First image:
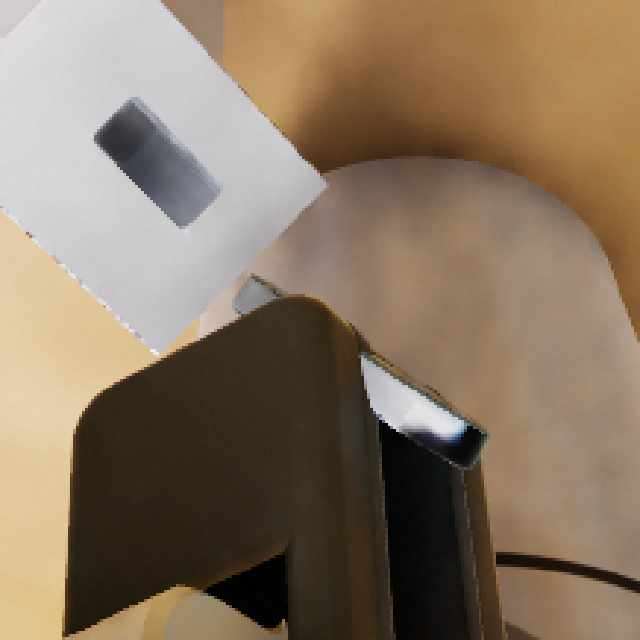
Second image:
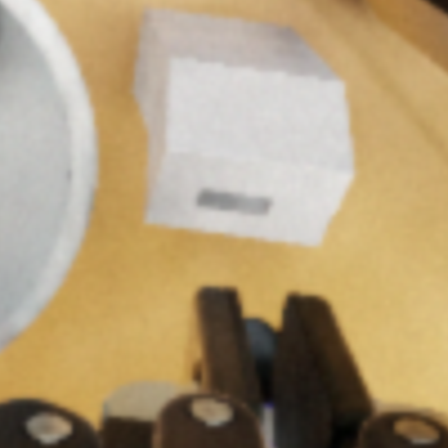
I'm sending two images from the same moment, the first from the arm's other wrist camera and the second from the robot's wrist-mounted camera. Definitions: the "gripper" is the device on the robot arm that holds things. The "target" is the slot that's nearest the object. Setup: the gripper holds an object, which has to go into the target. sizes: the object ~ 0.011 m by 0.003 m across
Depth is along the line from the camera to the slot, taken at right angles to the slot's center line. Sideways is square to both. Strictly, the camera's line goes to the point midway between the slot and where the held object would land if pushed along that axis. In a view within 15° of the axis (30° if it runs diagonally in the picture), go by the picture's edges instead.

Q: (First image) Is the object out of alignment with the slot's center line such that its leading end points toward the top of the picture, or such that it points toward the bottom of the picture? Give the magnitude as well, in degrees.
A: 5 deg down
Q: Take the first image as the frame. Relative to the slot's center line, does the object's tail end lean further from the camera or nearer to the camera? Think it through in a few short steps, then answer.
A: If it were straight, the object would be seen about 37° from end-on
It's seen about 40° from end-on
Its tail end leans 40 - 37 = 3° further from the camera, so its leading end points nearer to the camera
Answer: Further
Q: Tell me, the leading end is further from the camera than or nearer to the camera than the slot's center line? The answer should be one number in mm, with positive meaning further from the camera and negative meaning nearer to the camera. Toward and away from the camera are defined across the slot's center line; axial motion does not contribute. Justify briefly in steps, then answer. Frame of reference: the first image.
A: The first image: leading end at [264, 301], slot at [159, 163]
The second image: leading end at [249, 320], slot at [233, 202]
Let g be the gap along the axis, d the offset away from the first image's camera, and s the offset downward in the first image
s ≈ 2.3 mm
In the first image it looks 12.7 mm out along the axis: 0.54 g + 0.84 d - 0.01 s = 12.7
In the second image it looks 19.2 mm out along the axis: 0.78 g - 0.13 d - 0.61 s = 19.2
Solving: g = 26.1 mm, d = -1.7 mm
Answer: -1.7
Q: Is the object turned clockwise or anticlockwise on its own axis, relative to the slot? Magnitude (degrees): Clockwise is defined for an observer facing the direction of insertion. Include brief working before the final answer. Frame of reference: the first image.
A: Across its leading end, its midline runs from [253, 318] to [275, 284]
Matched to the slot, that would run from [250, 316] to [277, 286]
So it's rolled about 11° anticlockwise
Answer: 11 deg anticlockwise
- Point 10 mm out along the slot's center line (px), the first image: [208, 208]
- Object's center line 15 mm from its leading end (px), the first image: [378, 383]
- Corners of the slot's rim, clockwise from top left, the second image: [200, 188], [273, 198], [265, 216], [194, 206]
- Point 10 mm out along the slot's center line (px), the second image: [234, 247]
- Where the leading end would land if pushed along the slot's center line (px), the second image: [245, 195]
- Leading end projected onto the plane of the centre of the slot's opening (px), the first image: [128, 172]
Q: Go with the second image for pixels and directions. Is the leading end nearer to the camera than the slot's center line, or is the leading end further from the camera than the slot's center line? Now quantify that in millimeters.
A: 1.9 mm nearer
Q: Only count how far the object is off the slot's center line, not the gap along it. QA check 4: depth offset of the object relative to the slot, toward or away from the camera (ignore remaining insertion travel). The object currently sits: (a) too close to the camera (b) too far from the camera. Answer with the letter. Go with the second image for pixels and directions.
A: a
